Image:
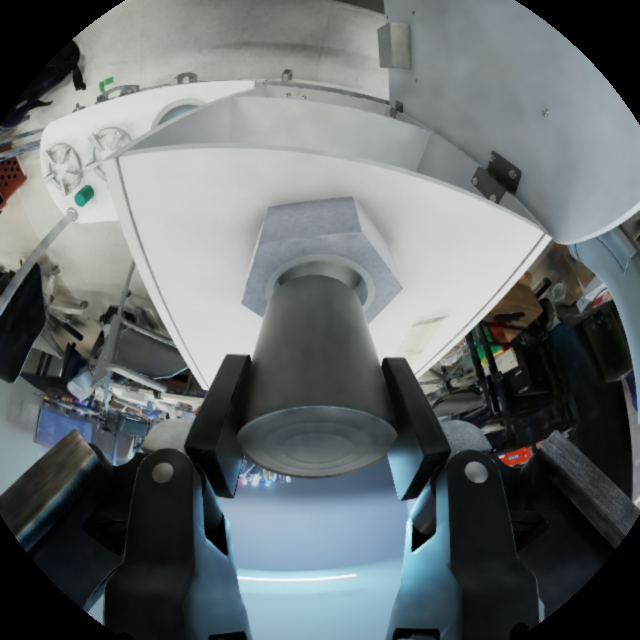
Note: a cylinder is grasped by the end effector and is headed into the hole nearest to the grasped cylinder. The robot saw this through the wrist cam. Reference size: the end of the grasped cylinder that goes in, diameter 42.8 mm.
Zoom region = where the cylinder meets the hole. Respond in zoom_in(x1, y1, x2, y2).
zoom_in(200, 210, 480, 490)
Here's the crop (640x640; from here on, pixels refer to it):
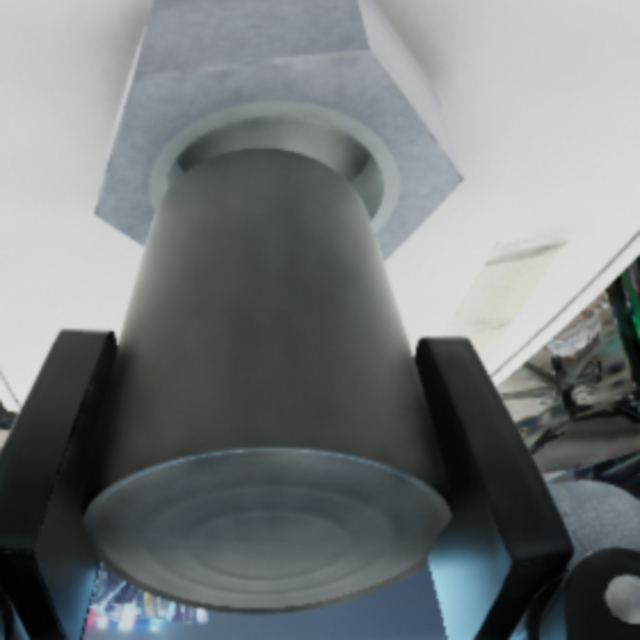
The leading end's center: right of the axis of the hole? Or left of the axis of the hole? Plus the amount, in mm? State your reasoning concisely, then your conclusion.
Leading end at [261, 246], hole at [274, 198]
Gap along the axis ≈ 11.3 mm
Pushed straight in, it lands at [260, 201]
Its miss has a component of 14.0 px left
Scale that way ≈ 4.95 px/mm
Offset = 14.0 / 4.95 = 2.8 mm
=> left, 2.8 mm
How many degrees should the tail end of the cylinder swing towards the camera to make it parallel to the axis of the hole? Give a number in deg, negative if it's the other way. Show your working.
If it were straight, the cylinder would be seen about 54° from end-on
It's seen about 35° from end-on
Its tail end leans 54 - 35 = 19° closer to the camera, so its leading end points farther from the camera
=> -19
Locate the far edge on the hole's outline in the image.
[274, 260]
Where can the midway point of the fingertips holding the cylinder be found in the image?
[265, 378]
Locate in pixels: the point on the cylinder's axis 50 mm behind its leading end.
[266, 470]
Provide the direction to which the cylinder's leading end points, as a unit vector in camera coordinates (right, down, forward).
[-0.03, -0.58, 0.81]
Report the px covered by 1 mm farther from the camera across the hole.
3.2
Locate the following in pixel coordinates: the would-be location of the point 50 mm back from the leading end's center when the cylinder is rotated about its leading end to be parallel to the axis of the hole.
[264, 513]
